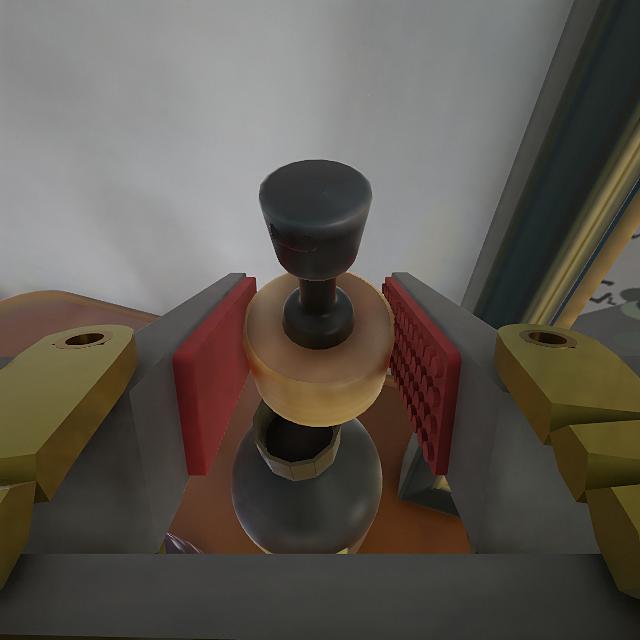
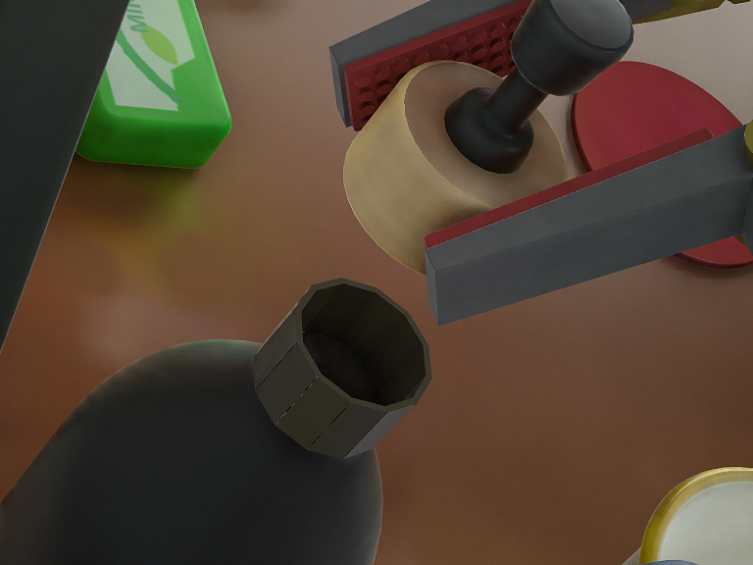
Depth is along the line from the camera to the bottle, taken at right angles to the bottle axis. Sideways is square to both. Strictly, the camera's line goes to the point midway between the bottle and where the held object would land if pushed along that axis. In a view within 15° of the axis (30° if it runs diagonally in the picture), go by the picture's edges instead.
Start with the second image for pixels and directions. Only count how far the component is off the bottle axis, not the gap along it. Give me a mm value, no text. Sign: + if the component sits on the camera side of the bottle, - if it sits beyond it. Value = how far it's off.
-3.4
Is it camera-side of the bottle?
No.
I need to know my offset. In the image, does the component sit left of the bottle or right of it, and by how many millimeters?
Left of it, 9.0 mm
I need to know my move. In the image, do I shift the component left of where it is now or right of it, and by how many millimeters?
Right of it, 9.0 mm
